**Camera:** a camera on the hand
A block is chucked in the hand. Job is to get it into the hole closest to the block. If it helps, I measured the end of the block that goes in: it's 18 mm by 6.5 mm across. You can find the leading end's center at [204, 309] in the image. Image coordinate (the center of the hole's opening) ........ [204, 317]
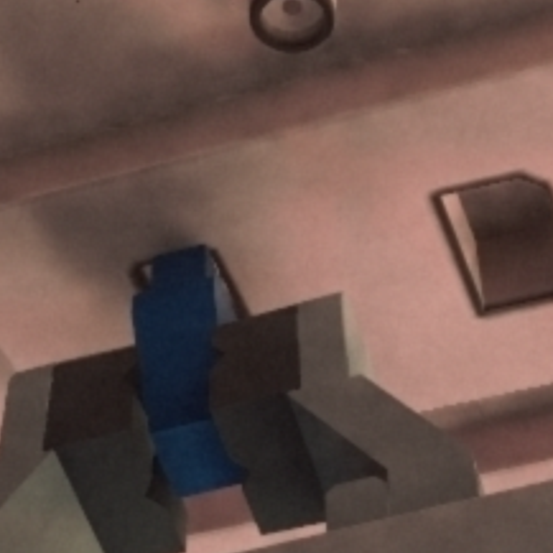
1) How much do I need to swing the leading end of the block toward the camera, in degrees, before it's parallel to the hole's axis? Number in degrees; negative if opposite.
+11
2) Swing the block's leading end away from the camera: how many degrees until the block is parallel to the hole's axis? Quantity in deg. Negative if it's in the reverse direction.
-11
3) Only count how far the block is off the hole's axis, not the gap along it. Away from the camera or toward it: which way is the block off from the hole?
toward
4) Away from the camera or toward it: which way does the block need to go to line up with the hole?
away
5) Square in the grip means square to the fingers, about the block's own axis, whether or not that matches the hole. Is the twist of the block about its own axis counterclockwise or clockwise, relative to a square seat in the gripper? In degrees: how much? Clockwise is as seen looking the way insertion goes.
Counterclockwise, 1°
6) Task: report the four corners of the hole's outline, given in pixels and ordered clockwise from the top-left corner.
[138, 269], [208, 252], [266, 362], [200, 377]
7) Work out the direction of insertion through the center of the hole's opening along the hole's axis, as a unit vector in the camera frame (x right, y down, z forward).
[-0.02, -0.75, 0.66]
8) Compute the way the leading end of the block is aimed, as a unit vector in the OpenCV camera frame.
[-0.04, -0.61, 0.79]
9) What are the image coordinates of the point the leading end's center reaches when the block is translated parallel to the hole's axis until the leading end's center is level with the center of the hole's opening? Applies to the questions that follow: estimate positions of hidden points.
[205, 293]
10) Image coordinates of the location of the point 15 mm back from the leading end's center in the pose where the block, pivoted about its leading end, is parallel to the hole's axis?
[202, 410]
